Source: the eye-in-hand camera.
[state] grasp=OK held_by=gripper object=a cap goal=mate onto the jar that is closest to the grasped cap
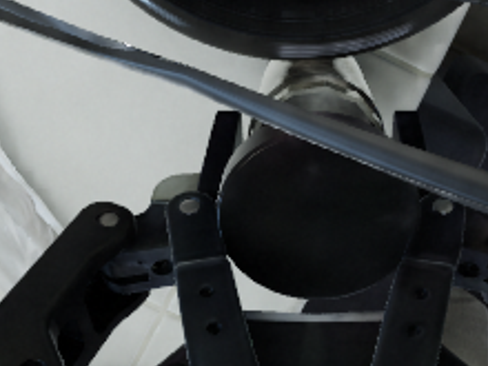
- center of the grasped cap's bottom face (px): [317, 198]
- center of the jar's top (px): [317, 153]
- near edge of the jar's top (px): [313, 86]
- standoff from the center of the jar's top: 33 mm
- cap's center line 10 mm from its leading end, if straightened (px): [318, 216]
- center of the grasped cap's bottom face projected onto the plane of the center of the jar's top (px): [315, 153]
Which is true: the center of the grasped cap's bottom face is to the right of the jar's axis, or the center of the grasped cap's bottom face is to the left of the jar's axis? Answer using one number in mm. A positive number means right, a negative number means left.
0
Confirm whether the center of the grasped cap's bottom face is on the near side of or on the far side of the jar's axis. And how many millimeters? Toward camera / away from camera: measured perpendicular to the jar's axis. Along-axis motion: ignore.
0 mm
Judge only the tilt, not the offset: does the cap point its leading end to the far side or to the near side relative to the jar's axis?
near side
